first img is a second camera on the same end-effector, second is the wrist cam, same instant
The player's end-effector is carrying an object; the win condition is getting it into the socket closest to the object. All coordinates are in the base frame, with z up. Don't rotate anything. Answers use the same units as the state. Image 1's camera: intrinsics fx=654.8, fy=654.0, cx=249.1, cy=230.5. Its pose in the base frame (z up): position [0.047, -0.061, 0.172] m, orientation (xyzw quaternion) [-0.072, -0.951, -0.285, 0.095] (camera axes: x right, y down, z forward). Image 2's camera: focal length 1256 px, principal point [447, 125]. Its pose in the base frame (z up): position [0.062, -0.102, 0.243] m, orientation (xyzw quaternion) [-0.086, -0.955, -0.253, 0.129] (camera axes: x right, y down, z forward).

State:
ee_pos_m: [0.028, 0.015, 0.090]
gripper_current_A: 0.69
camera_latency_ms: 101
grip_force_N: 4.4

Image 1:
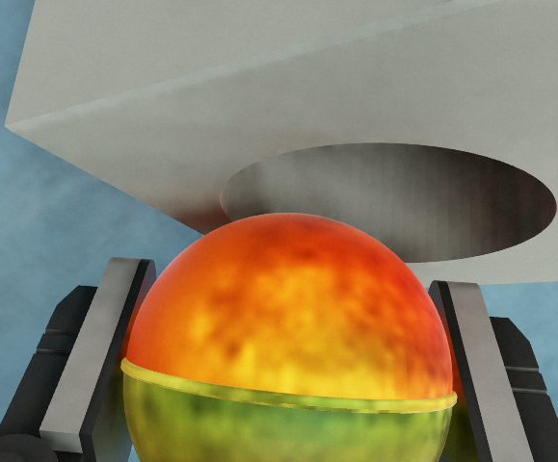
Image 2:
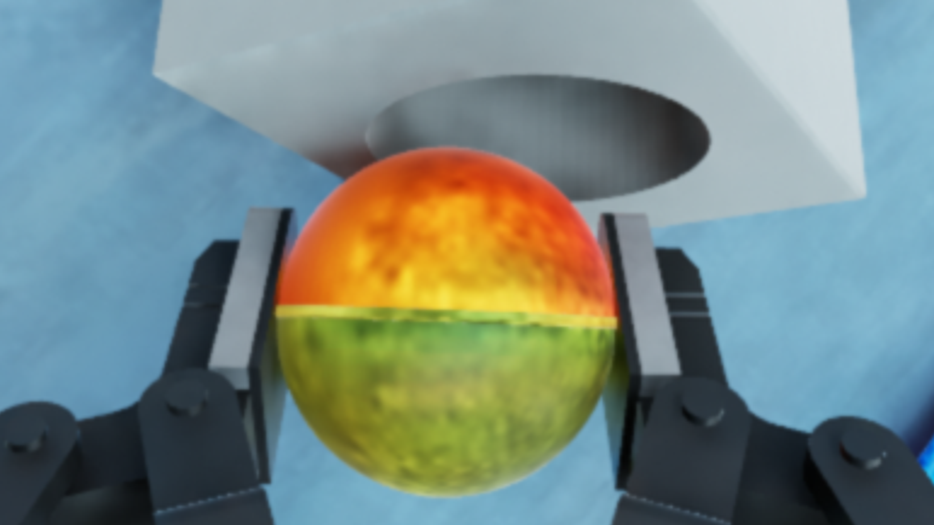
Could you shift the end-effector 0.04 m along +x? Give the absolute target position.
[0.068, 0.015, 0.090]
